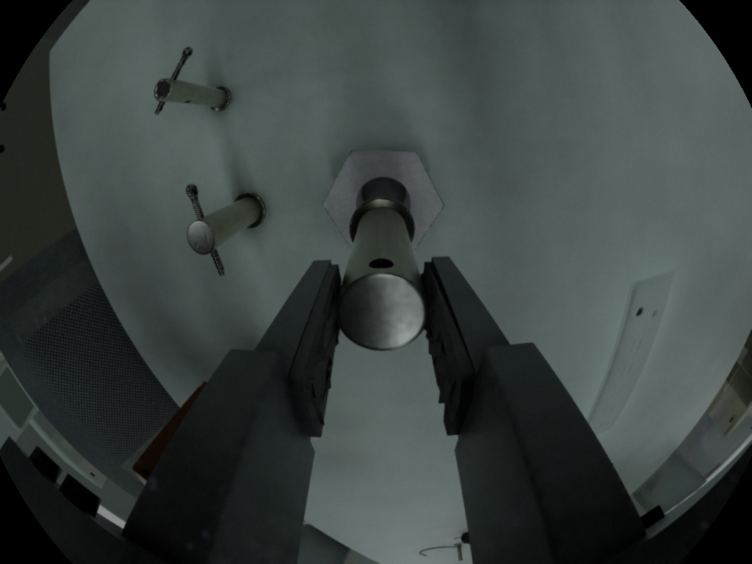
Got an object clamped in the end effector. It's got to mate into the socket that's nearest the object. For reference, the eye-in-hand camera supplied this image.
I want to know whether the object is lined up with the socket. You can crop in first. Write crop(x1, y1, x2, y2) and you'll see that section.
crop(240, 140, 450, 350)
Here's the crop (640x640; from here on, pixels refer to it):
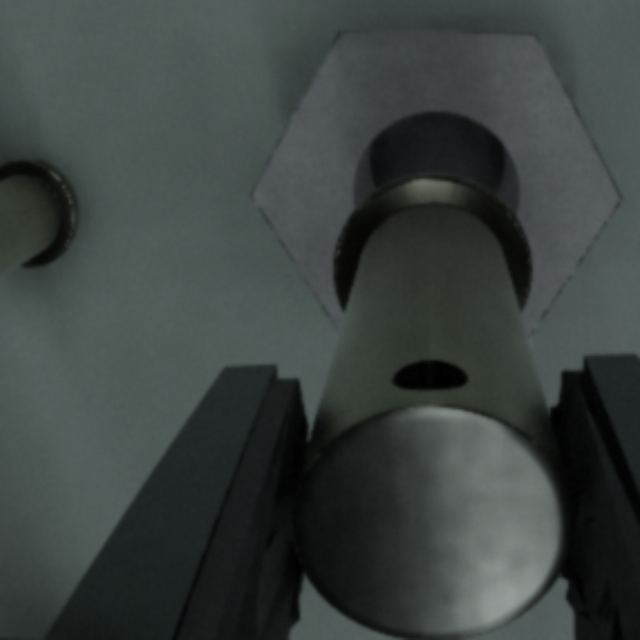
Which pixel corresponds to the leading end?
(432, 267)
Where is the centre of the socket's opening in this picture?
(436, 193)
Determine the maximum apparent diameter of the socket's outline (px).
167 px
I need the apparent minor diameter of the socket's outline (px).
161 px
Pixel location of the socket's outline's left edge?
(353, 193)
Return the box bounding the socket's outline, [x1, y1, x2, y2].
[353, 111, 519, 273]
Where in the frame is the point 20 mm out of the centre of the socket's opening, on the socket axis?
(435, 219)
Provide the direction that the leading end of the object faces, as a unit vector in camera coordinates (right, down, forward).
[0.02, -0.45, 0.89]
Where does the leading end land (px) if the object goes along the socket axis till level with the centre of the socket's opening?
(434, 218)
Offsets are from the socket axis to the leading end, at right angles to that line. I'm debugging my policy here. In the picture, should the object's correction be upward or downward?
Upward
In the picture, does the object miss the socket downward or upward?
It misses downward in the picture.
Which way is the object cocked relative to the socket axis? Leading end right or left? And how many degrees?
Left, 1°
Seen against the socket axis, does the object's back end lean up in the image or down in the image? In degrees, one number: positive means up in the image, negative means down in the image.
0
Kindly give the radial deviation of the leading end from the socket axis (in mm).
4.3 mm
